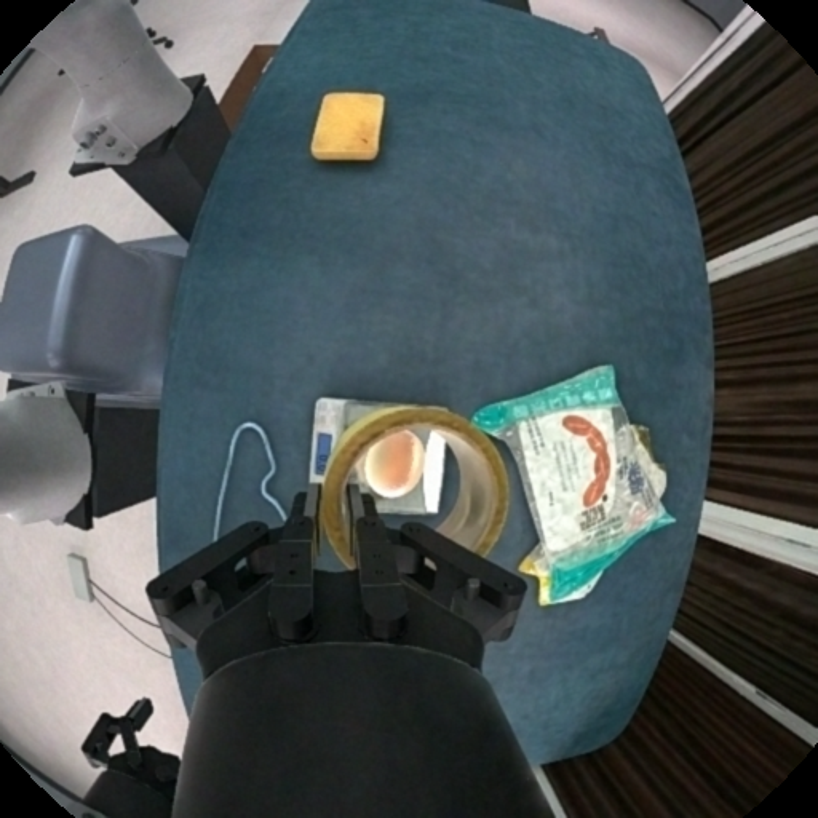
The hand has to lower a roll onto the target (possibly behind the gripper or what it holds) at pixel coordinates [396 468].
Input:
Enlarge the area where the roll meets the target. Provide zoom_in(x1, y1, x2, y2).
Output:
zoom_in(280, 350, 510, 580)
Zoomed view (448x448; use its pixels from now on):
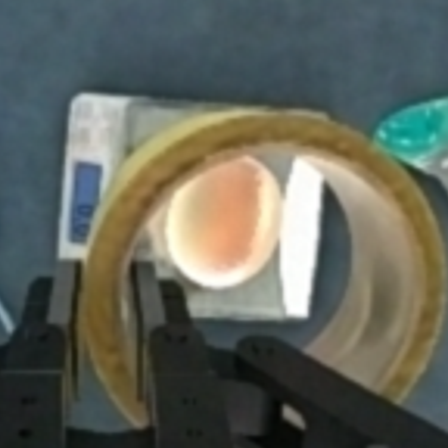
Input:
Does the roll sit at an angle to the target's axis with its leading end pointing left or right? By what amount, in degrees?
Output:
Left, 7°
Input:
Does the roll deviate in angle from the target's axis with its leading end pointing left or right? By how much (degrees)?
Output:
Left, 7°
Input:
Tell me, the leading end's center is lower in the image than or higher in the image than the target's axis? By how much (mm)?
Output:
Lower, 3 mm
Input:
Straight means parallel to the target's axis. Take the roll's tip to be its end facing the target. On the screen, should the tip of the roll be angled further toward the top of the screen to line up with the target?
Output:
No
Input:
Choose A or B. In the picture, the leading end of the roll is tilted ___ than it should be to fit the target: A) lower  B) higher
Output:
B
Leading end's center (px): (238, 261)
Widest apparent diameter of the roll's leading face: 298 px
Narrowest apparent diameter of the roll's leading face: 284 px
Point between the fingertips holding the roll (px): (105, 303)
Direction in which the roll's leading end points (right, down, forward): [-0.21, -0.02, 0.98]
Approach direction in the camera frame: [-0.09, 0.02, 1.00]
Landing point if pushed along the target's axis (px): (230, 238)
